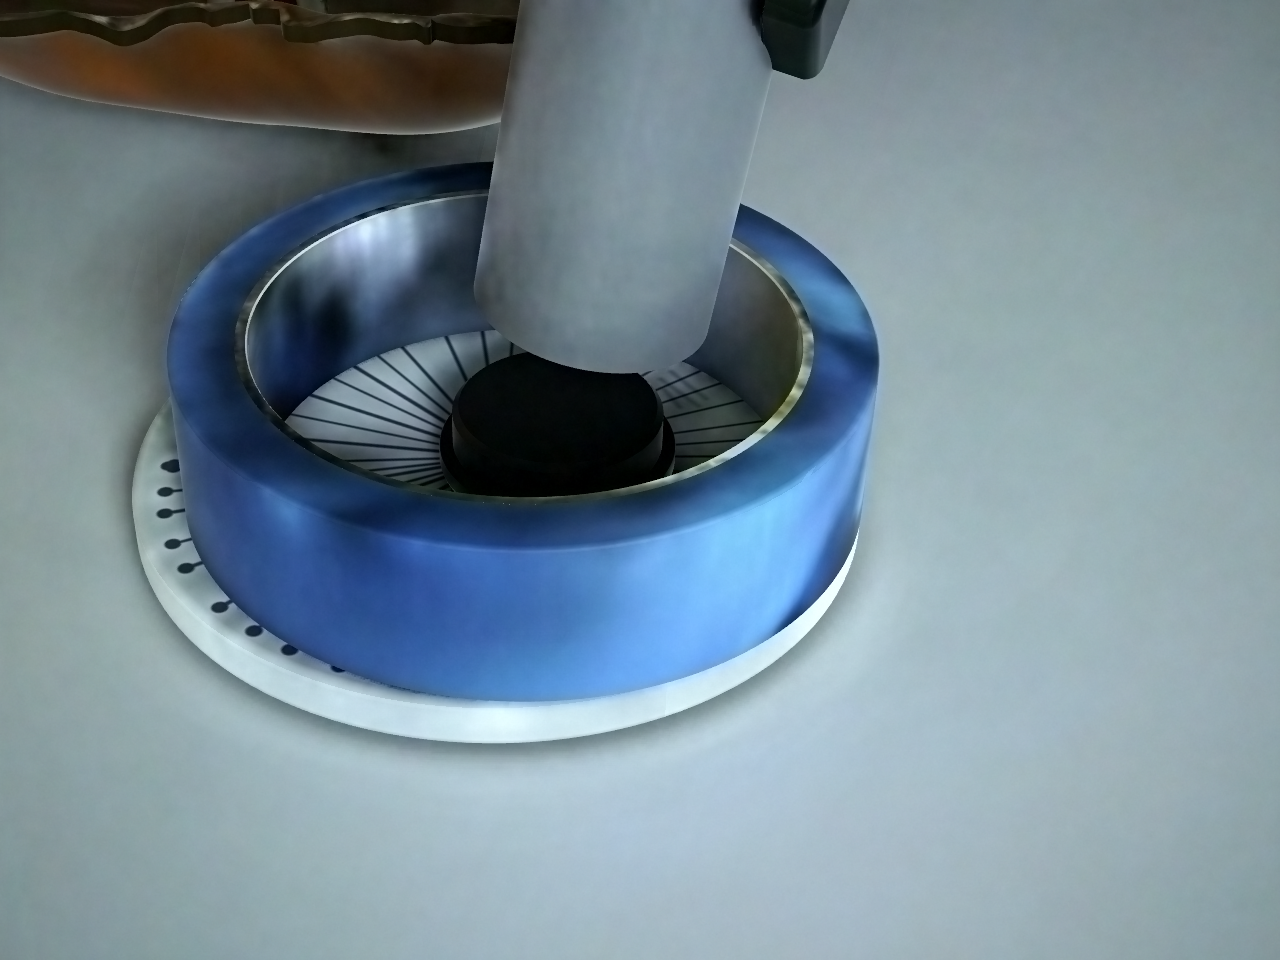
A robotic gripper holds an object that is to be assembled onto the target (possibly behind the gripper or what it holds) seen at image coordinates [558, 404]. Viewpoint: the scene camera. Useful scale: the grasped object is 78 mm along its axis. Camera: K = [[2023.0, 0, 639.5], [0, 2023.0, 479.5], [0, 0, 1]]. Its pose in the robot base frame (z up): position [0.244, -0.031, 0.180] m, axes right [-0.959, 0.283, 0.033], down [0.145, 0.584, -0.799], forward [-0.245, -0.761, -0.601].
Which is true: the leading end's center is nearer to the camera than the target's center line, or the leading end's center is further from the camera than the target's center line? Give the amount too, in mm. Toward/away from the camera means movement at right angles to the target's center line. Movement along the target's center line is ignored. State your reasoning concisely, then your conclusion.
Leading end at (592, 303), target at (558, 404)
Gap along the axis ≈ 20.0 mm
Pushed straight on, it lands at (589, 426)
Its miss has a component of 22.3 px nearer to the camera
Scale that way ≈ 4.15 px/mm
Offset = 22.3 / 4.15 = 5.4 mm
Final answer: nearer, 5.4 mm

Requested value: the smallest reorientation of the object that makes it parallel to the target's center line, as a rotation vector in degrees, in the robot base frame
[3, 8, 0]

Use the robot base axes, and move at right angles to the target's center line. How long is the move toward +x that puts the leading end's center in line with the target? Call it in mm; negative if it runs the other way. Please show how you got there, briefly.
Move to the right ≈ -4.4 mm, along [-0.96, 0.27, 0.00]
Move further from the camera ≈ 5.4 mm, along [-0.27, -0.96, 0.00]
x: -4.4 × -0.96 + 5.4 × -0.27 = 2.8 mm
Final answer: 2.8

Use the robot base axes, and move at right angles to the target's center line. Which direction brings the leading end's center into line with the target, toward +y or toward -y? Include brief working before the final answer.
Move to the right ≈ -4.4 mm, along [-0.96, 0.27, 0.00]
Move further from the camera ≈ 5.4 mm, along [-0.27, -0.96, 0.00]
y: -4.4 × 0.27 + 5.4 × -0.96 = -6.4 mm
Final answer: -y

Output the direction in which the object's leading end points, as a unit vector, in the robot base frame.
[0.14, -0.05, -0.99]

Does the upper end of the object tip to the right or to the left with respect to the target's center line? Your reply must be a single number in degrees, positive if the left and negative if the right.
-9

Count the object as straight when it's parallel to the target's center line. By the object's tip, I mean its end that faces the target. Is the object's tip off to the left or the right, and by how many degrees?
The left, 9°

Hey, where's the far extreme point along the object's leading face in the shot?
(592, 241)

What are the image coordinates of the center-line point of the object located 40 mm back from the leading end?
(649, 25)

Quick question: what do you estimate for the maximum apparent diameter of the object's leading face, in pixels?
238 px

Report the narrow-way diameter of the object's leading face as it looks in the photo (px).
127 px

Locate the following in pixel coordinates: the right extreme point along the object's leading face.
(708, 320)

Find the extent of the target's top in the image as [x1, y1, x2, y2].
[451, 345, 664, 467]

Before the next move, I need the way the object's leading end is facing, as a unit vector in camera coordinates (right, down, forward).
[-0.19, 0.78, 0.60]

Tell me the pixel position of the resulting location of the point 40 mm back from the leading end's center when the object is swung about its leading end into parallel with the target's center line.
(598, 19)
